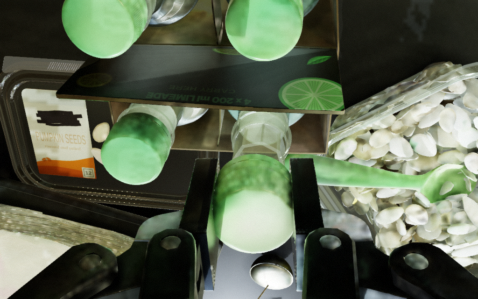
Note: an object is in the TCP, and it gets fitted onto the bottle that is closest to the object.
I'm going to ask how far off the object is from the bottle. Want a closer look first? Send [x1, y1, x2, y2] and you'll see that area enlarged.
[140, 60, 360, 280]
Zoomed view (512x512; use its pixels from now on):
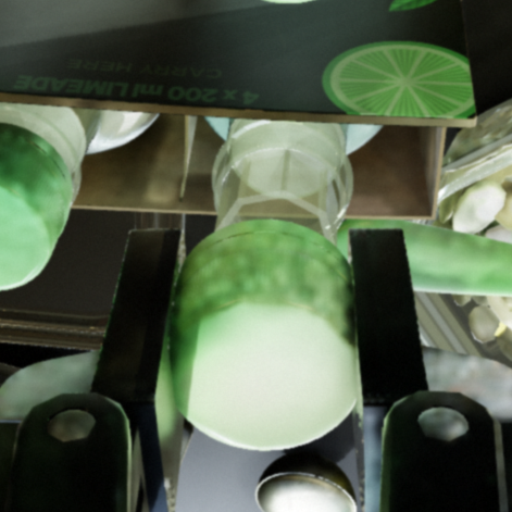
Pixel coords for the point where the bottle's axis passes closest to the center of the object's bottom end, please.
x=260, y=370
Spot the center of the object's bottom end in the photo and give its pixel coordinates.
x=266, y=296
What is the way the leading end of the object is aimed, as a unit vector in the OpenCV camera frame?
[0.04, -0.50, 0.86]
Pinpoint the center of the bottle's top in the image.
x=275, y=241
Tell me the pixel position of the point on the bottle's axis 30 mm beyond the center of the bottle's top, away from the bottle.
x=262, y=358
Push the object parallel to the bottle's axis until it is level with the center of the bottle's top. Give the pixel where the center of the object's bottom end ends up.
x=280, y=173
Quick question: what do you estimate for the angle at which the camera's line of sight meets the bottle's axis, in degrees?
35
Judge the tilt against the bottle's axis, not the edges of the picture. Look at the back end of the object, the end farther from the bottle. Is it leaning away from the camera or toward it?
Toward it
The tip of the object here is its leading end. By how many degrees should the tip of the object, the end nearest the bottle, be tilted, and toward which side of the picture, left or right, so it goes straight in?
3° to the right
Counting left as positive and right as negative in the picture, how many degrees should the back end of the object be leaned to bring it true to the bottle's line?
3°
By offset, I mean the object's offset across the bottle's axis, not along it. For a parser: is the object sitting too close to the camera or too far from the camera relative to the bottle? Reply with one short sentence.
It is too close to the camera.
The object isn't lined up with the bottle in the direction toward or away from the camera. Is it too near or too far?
Too near
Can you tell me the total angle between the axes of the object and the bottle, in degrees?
5
